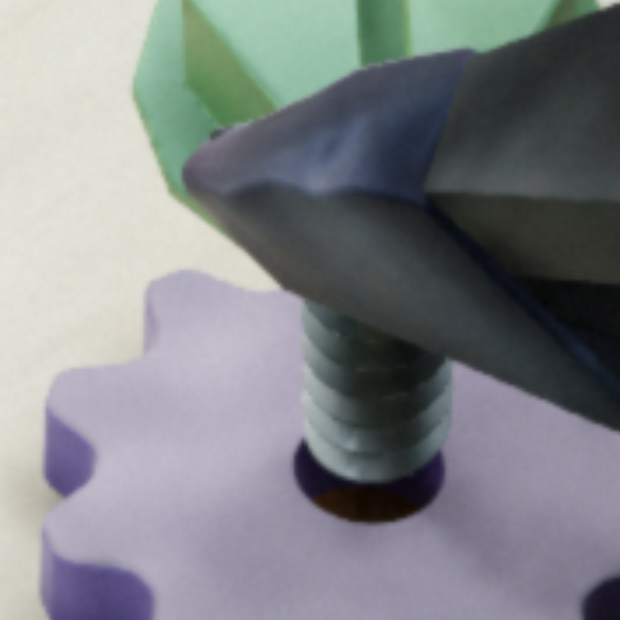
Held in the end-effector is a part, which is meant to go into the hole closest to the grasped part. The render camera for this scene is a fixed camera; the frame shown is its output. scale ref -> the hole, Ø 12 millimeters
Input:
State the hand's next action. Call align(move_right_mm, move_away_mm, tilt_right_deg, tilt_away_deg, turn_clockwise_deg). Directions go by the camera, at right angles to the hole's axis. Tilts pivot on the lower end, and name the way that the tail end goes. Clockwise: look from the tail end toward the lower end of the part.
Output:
align(0.0, 0.0, 2, 11, 0)

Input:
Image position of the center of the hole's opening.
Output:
[369, 466]

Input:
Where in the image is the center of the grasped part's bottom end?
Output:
[372, 434]

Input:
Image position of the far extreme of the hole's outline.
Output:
[374, 412]

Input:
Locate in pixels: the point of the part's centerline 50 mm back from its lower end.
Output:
[374, 55]

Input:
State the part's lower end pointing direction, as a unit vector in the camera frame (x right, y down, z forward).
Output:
[-0.04, 0.55, 0.83]

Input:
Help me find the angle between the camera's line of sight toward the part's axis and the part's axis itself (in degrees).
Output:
33°

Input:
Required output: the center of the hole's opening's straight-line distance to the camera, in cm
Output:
40.3 cm

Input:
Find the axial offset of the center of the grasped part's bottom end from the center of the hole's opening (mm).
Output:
3.7 mm

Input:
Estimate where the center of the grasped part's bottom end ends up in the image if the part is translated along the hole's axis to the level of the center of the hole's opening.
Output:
[369, 467]

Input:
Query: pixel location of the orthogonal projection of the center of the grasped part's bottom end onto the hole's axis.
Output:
[372, 434]
